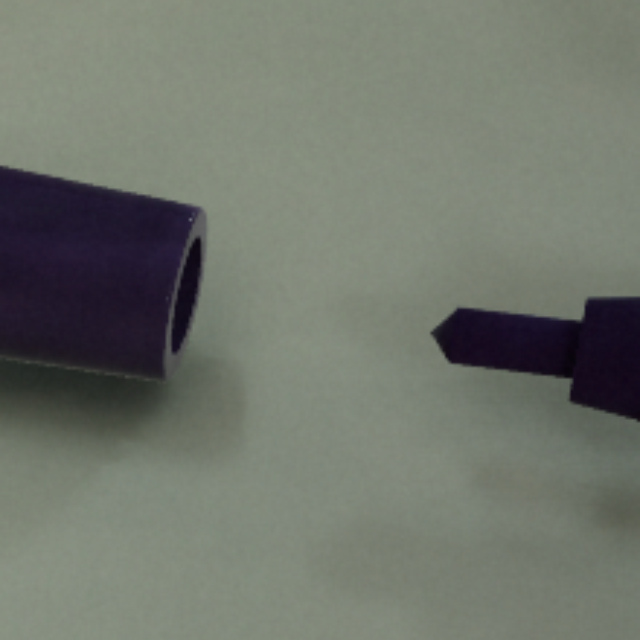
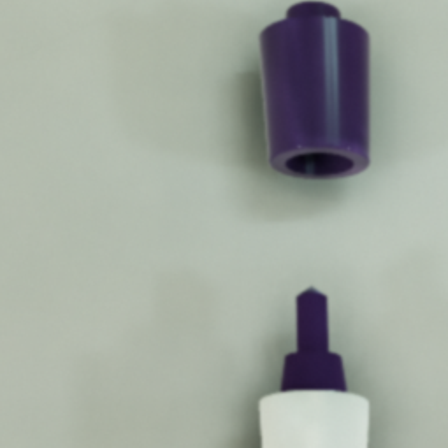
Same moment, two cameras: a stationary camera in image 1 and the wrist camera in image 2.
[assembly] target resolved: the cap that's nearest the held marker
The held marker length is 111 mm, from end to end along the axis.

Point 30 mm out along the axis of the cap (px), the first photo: [526, 355]
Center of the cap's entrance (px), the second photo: [319, 164]
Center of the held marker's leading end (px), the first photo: [430, 332]
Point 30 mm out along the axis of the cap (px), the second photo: [323, 337]
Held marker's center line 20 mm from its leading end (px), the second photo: [314, 406]
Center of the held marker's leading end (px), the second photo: [311, 285]
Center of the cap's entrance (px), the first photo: [186, 295]
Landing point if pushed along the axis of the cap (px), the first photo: [182, 289]
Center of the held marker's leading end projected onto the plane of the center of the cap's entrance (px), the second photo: [308, 159]
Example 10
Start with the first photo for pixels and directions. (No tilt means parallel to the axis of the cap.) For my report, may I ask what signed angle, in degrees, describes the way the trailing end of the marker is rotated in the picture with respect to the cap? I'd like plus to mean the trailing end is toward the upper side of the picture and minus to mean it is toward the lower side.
+3°
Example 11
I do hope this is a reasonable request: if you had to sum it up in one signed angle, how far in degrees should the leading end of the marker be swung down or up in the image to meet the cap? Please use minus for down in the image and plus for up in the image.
+3°
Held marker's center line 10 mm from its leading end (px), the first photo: [552, 346]
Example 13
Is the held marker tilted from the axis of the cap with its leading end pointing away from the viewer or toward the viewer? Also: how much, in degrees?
Away, 2°
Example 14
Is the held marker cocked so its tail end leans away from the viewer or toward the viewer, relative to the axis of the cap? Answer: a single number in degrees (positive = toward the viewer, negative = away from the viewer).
2
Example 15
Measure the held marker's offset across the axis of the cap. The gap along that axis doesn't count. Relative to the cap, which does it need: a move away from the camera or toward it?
away
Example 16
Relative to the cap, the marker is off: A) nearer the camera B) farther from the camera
A
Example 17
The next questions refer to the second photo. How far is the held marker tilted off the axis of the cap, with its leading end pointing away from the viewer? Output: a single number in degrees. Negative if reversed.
4
